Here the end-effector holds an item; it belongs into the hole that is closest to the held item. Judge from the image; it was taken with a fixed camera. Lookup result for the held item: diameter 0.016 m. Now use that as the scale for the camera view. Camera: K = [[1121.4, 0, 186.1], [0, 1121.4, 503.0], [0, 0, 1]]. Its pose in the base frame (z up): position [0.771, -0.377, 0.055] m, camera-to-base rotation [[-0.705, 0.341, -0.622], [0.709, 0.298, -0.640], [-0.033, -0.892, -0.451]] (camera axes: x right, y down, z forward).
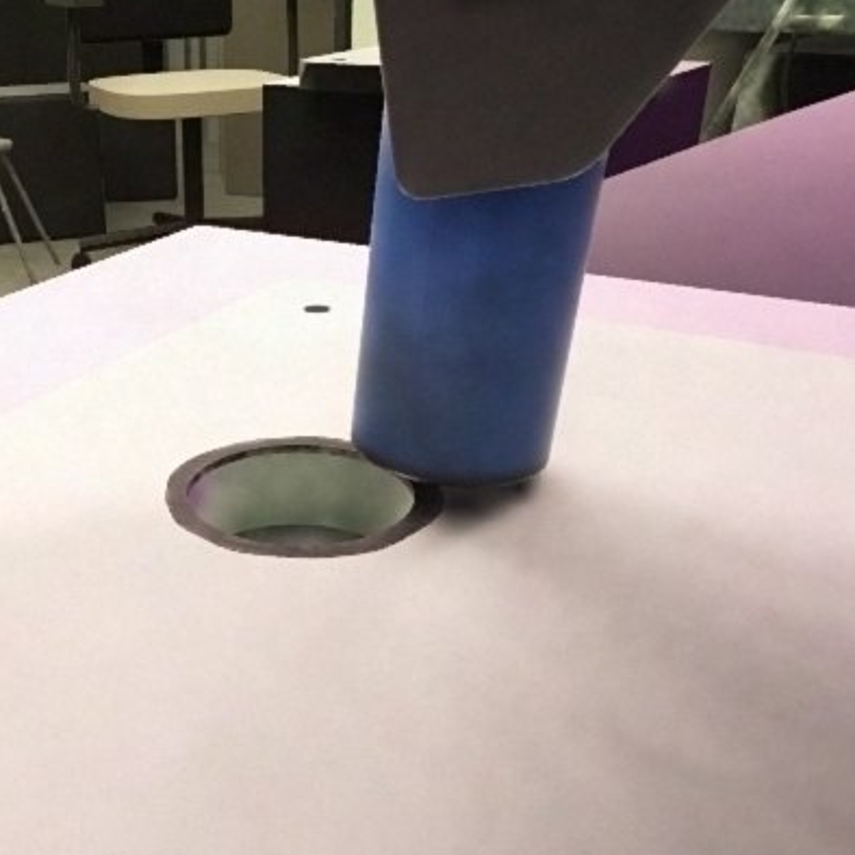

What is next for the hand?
Tilt the item's top 4° left, pivoting on its leading end. Move the item 11.7 mm left and 5.5 mm to the near side. Then guide it straight in.
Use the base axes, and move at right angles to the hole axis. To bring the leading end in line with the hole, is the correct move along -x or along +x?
+x
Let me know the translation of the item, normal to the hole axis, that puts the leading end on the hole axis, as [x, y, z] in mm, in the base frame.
[11.3, -6.3, 0.0]
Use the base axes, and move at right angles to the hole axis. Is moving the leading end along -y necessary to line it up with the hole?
yes
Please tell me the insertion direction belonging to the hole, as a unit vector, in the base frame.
[0.00, 0.00, -1.00]
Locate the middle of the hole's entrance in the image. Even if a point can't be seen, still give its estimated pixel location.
[299, 490]
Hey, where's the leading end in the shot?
[447, 448]
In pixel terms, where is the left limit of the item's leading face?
[349, 439]
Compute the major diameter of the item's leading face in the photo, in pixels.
200 px
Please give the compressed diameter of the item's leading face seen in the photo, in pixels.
75 px
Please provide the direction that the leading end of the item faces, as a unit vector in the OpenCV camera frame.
[-0.03, 0.89, 0.45]
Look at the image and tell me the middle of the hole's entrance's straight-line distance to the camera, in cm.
9.0 cm
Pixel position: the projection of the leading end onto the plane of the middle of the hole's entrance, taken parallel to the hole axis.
[446, 467]
